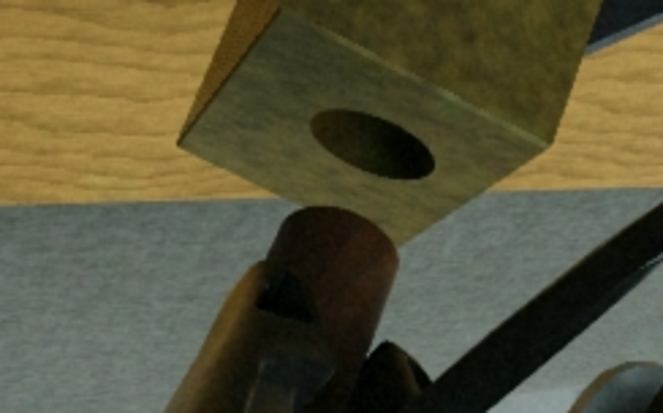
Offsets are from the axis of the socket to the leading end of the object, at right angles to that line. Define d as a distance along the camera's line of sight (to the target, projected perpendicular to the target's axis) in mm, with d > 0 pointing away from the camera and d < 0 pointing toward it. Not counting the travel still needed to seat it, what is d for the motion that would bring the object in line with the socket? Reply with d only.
5.4
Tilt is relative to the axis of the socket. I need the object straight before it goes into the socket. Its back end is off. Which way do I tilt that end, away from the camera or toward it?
Away from the camera.
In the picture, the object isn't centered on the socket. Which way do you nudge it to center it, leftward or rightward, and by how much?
Leftward, 0.8 mm
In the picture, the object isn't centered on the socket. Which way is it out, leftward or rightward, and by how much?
Rightward, 0.8 mm
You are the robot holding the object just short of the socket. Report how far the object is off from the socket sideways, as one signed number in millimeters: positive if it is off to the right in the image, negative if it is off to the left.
+0.8 mm
